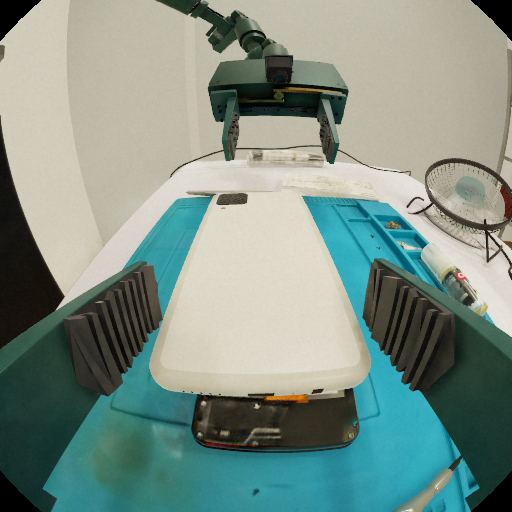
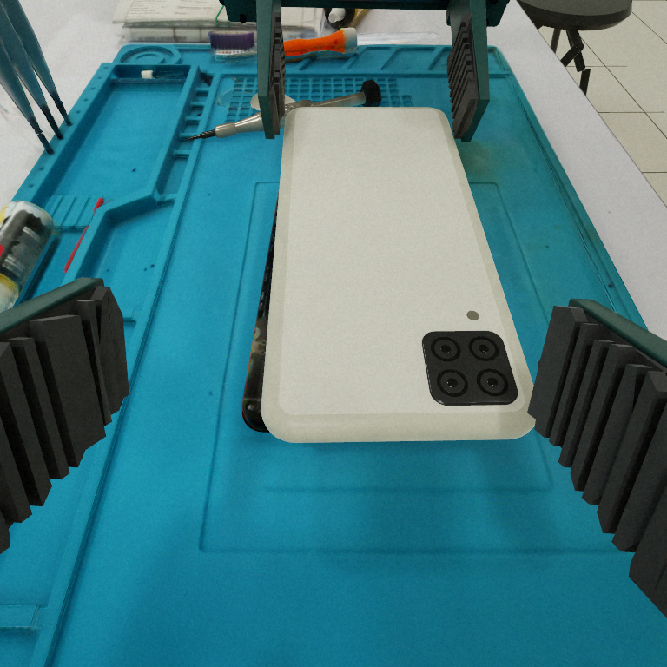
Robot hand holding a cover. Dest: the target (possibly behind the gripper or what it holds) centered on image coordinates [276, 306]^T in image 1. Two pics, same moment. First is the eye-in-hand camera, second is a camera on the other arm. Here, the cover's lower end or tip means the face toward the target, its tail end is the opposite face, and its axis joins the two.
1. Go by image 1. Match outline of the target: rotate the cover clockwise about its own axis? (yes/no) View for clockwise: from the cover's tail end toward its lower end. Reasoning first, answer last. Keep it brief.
Across its lower end, its midline runs from [192, 252] to [323, 251]
Matched to the target, that would run from [193, 250] to [324, 253]
So it's rolled about 3° counterclockwise
Final answer: yes
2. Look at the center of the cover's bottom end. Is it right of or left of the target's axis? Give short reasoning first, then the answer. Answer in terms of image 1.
Lower end at [258, 251], target at [276, 306]
Gap along the axis ≈ 29.4 mm
Pushed straight on, it lands at [258, 288]
Its miss has a component of 18.5 px left
Scale that way ≈ 1.59 px/mm
Offset = 18.5 / 1.59 = 11.6 mm
Final answer: left
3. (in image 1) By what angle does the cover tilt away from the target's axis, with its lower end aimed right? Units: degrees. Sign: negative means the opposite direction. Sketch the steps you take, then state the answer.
Lower end at [258, 251]
10 mm back along its center line: [258, 236]
If it were straight, that would be at [258, 236]
The difference has a component of 0.0 px left
At about 1.8 px/mm, that's 0.0 / 1.8 = 0.0 mm
Its tail end leans asin(0.0 / 10) = 0° that way
Final answer: 0
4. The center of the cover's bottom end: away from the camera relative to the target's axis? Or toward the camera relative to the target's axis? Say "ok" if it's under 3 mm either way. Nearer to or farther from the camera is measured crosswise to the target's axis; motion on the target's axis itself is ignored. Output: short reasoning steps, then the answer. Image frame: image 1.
Image 1: lower end at [258, 251], target at [276, 306]
Image 2: lower end at [377, 234], target at [346, 258]
Let g be the gap along the axis, d the offset away from image 1's camera, and s the offset to the right in image 1
s ≈ -11.6 mm
In image 1 it looks 30.7 mm out along the axis: 0.67 g + 0.74 d + 0.05 s = 30.7
In image 2 it looks 9.7 mm out along the axis: 0.7 g - 0.71 d - 0.01 s = 9.7
Solving: g = 29.5 mm, d = 15.6 mm
Final answer: away
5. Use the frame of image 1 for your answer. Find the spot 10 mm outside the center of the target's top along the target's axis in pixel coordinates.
[277, 295]
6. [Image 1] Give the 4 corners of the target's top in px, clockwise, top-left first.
[233, 237], [316, 238], [363, 441], [186, 440]
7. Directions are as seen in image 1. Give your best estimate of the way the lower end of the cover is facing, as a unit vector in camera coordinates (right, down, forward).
[0.01, 0.82, 0.58]
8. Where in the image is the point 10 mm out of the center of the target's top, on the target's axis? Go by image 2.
[347, 242]
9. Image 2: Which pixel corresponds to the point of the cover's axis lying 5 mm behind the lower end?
[379, 224]
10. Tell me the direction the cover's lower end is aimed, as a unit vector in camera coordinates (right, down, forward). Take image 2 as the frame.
[-0.01, 0.57, 0.82]
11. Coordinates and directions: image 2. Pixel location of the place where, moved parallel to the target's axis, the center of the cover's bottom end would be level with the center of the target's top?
[371, 284]
